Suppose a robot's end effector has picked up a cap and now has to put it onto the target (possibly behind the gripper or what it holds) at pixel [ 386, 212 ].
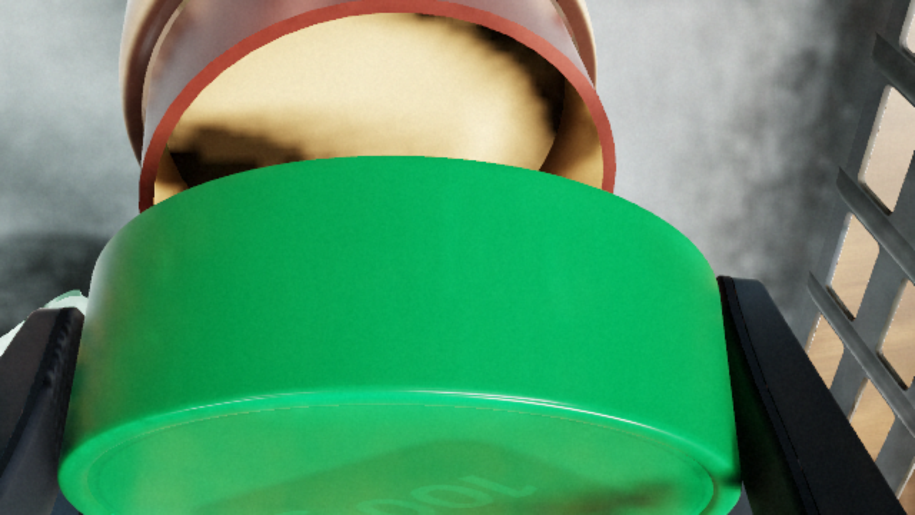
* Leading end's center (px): [409, 328]
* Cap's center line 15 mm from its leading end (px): [405, 460]
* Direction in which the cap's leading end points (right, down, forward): [0.00, -0.87, 0.49]
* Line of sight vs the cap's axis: 65°
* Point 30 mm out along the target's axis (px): [421, 403]
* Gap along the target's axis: 19 mm
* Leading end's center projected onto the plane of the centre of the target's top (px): [388, 215]
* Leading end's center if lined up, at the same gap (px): [407, 325]

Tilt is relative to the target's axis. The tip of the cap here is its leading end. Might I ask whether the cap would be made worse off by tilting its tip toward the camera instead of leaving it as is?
Yes

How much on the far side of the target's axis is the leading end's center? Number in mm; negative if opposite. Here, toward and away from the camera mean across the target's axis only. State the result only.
1

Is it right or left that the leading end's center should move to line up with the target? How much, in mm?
0 mm

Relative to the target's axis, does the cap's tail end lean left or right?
Left
